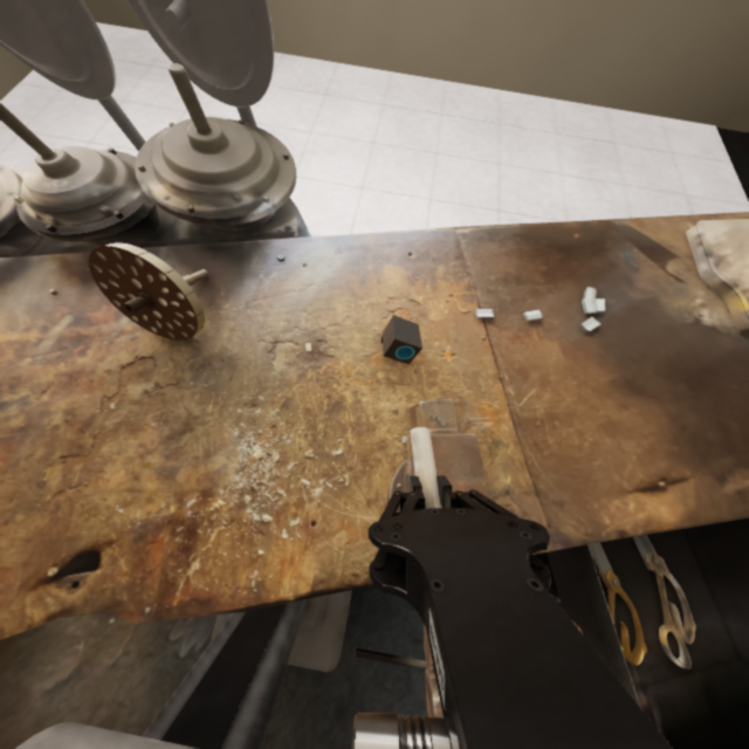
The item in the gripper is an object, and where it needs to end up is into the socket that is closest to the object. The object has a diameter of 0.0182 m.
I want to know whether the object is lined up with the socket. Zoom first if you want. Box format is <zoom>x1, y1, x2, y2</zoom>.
<zoom>270, 320, 510, 560</zoom>
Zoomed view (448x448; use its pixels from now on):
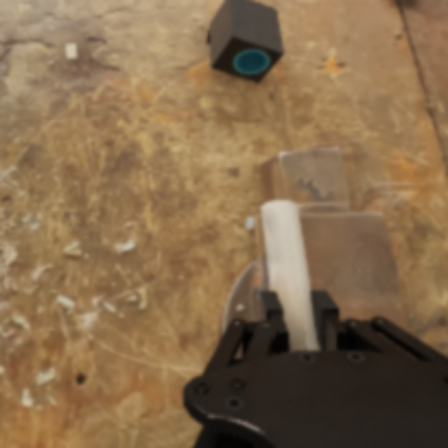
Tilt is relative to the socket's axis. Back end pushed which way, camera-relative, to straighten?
Toward the camera.
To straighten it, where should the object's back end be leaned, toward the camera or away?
It should be leaned toward the camera.
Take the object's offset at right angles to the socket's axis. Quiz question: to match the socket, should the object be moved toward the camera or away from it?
Away from it
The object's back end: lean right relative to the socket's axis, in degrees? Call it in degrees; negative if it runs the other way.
1
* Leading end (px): (279, 206)
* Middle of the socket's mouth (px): (251, 62)
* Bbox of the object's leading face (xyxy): [261, 200, 297, 212]
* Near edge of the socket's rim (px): (250, 51)
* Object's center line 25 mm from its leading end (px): (285, 257)
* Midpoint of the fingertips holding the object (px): (293, 308)
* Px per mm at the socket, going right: 1.4
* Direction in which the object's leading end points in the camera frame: [-0.01, -0.83, 0.55]
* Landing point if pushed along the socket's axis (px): (259, 47)
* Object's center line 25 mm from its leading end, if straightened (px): (285, 256)
